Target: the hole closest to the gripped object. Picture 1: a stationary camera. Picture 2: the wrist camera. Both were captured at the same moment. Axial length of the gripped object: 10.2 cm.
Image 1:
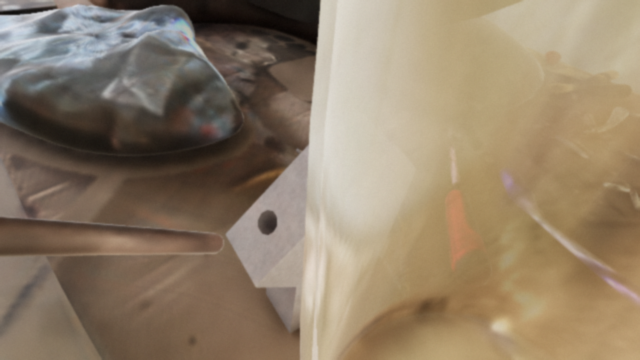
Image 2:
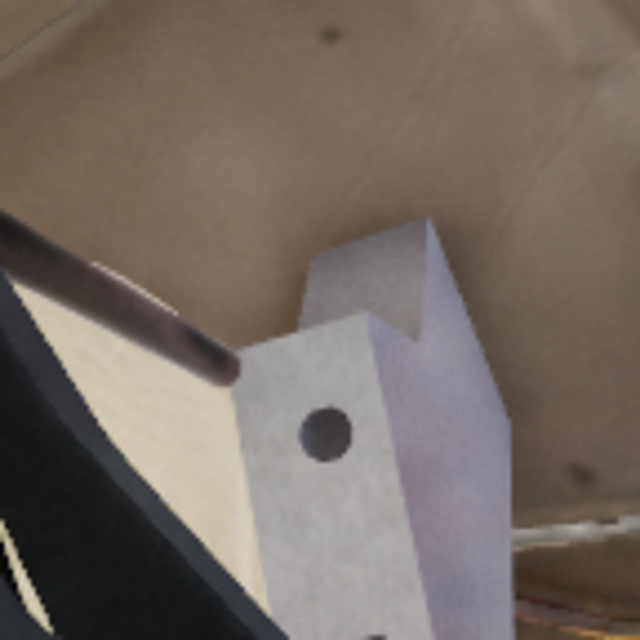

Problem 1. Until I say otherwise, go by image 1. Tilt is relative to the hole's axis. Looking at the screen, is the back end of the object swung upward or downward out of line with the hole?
downward
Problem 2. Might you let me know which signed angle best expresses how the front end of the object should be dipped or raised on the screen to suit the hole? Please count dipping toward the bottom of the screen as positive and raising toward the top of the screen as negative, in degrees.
+6°
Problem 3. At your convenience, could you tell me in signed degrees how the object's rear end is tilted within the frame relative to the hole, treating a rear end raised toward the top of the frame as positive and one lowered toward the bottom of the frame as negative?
-6°
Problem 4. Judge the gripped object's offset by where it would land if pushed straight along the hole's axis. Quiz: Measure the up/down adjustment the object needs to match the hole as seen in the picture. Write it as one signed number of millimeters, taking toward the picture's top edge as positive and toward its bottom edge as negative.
+7.6 mm
